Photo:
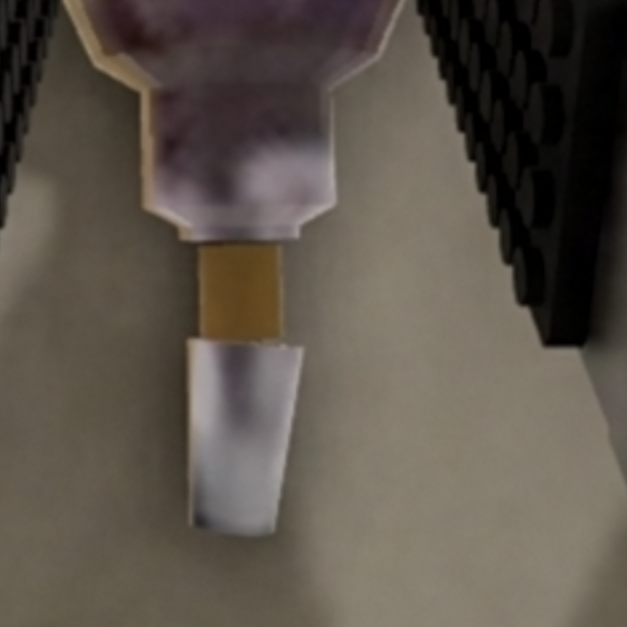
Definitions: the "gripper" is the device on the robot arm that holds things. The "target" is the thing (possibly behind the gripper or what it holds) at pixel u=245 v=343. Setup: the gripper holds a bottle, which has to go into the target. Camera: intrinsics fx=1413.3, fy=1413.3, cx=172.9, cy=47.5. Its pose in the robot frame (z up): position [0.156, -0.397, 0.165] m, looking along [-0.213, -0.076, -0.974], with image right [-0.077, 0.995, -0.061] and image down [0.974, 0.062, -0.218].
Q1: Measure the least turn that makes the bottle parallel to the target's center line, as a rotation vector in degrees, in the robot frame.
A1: [0, -4, -6]
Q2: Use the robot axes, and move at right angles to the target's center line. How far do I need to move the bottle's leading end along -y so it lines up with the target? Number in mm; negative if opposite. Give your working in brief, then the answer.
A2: Move right ≈ 0.3 mm, along [0.01, 1.00, -0.01]
Move to the far side ≈ 3.4 mm, along [-0.03, -0.01, -1.00]
y: 0.3 × 1.0 + 3.4 × -0.01 = 0.3 mm
=> -0.3
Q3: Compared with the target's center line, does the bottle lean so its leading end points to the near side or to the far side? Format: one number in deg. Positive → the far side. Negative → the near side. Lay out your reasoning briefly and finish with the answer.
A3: If it were straight, the bottle would be seen about 89° from end-on
It's seen about 85° from end-on
Its tail end leans 89 - 85 = 4° to the near side, so its leading end points to the far side
=> 4
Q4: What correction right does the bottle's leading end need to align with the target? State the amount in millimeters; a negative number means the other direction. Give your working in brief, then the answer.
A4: Leading end at (242, 337), target at (245, 343)
Gap along the axis ≈ 0.6 mm
Pushed straight in, it lands at (241, 344)
Its miss has a component of 3.7 px left
Scale that way ≈ 10.96 px/mm
Offset = 3.7 / 10.96 = 0.3 mm
=> 0.3
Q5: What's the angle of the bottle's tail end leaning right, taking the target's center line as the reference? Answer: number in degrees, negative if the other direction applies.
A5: -6
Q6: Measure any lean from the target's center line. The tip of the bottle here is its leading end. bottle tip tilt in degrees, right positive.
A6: 6
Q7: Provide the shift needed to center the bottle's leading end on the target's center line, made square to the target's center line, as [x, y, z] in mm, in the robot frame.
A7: [-0.1, 0.3, -3.4]
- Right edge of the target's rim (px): (292, 347)
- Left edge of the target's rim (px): (198, 339)
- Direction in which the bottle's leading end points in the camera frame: [0.02, 0.99, -0.12]
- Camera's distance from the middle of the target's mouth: 13.4 cm
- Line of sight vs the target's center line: 89°
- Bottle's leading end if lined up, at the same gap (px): (245, 337)
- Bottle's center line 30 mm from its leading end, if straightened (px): (266, 13)
